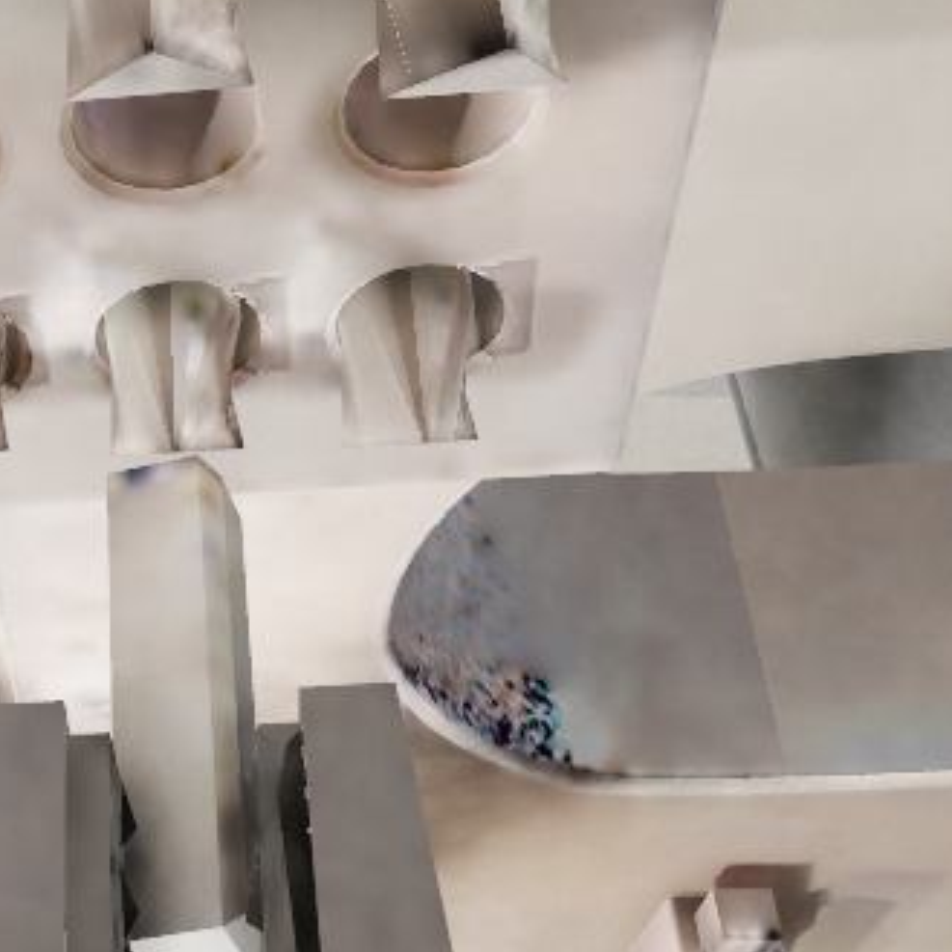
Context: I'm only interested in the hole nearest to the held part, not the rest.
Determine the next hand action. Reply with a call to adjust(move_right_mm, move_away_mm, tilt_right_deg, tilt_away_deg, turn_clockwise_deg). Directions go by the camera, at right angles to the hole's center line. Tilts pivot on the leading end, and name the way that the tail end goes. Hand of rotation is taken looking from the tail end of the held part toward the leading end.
adjust(0.3, 0.1, 0, 0, 0)
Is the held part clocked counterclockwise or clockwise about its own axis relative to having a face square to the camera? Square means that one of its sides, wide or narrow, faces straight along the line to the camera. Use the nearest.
Counterclockwise
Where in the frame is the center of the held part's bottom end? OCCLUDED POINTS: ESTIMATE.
(177, 494)
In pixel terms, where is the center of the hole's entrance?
(165, 130)
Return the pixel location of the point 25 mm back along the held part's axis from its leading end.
(196, 925)
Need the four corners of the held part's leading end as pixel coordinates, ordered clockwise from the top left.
(106, 473), (215, 450), (245, 514), (140, 535)
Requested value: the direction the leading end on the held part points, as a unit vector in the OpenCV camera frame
[-0.02, -0.80, 0.59]
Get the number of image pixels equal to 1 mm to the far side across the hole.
11.9
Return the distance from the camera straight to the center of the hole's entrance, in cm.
12.8 cm
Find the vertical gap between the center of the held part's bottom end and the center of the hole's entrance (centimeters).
2.8 cm
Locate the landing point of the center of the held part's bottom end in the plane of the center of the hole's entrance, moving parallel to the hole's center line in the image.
(160, 129)
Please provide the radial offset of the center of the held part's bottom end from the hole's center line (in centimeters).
0.0 cm
